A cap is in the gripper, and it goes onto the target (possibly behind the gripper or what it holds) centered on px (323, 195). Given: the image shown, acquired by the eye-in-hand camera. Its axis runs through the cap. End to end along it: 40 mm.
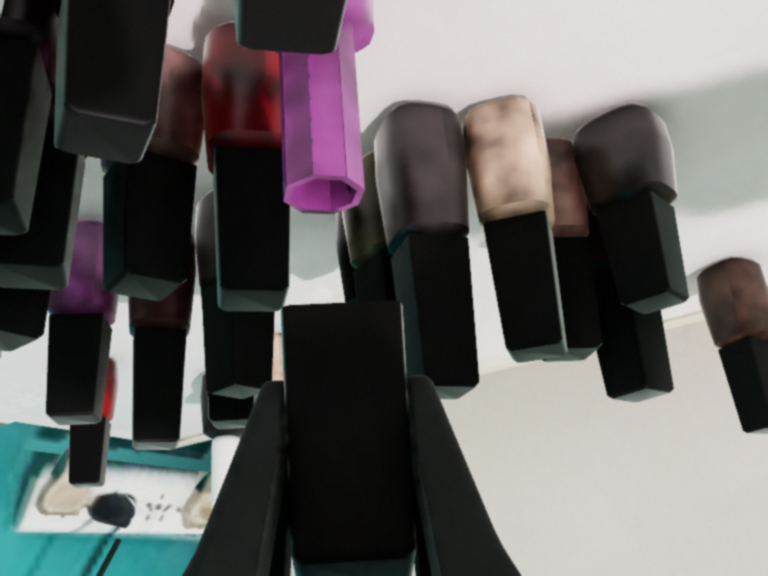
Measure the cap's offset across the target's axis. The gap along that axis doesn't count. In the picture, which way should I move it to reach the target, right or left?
left

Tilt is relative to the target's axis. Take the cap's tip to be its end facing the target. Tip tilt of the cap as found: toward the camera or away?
As found, the tip is tilted 15° away from the camera.
